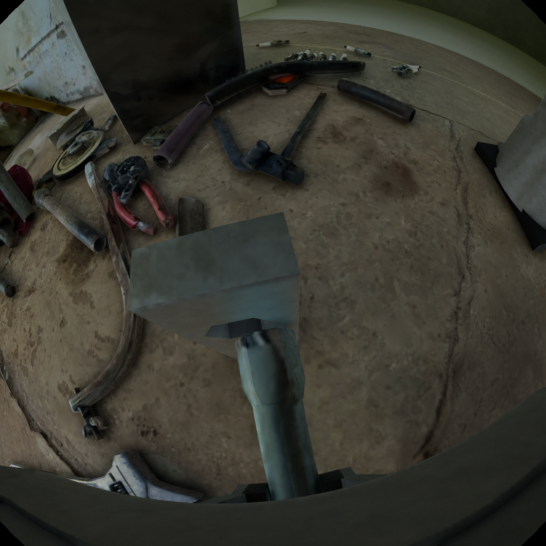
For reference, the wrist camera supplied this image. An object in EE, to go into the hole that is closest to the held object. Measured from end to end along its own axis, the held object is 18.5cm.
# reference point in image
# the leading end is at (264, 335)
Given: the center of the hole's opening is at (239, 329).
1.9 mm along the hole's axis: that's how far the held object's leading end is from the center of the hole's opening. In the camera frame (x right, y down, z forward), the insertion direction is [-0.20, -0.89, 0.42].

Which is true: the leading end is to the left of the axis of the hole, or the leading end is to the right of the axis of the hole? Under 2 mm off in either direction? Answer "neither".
right
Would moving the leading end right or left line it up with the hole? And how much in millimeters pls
9.7 mm left
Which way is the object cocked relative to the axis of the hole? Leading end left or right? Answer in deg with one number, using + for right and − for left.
0.9
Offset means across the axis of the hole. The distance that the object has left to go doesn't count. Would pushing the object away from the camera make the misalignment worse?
Yes
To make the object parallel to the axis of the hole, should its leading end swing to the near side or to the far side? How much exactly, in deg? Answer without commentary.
0.3° to the near side
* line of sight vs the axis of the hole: 76.5°
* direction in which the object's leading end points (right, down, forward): [-0.18, -0.89, 0.42]
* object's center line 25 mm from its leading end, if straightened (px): (275, 390)
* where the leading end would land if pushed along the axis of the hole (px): (263, 331)
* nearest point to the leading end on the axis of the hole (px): (240, 334)
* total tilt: 1.0°
